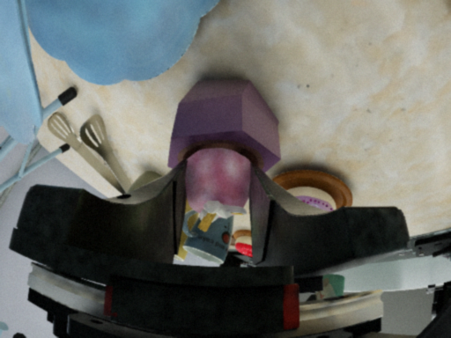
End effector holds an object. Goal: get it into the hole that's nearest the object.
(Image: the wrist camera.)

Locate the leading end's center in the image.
(218, 170)
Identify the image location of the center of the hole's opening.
(220, 163)
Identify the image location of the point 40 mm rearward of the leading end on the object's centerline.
(215, 218)
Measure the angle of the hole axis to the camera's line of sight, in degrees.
64°
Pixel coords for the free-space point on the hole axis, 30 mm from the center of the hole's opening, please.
(218, 200)
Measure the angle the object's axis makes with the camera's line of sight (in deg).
54°
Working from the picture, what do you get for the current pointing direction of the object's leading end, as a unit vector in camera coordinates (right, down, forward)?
[0.04, -0.80, 0.60]
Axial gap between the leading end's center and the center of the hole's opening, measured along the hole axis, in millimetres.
5.9 mm
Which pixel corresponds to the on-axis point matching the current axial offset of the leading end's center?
(220, 170)
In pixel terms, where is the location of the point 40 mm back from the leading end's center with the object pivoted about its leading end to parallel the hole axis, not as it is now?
(215, 221)
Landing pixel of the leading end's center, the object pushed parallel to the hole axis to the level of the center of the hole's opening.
(219, 163)
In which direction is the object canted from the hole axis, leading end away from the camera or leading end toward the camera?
away
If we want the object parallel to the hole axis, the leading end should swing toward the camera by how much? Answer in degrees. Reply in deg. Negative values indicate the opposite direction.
12
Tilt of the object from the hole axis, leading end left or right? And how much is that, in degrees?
0°
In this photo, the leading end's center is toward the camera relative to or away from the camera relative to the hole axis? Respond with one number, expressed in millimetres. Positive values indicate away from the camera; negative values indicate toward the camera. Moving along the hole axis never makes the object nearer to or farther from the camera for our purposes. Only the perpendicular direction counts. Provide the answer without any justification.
-0.4
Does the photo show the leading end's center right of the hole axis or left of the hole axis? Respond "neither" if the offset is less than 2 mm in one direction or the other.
neither
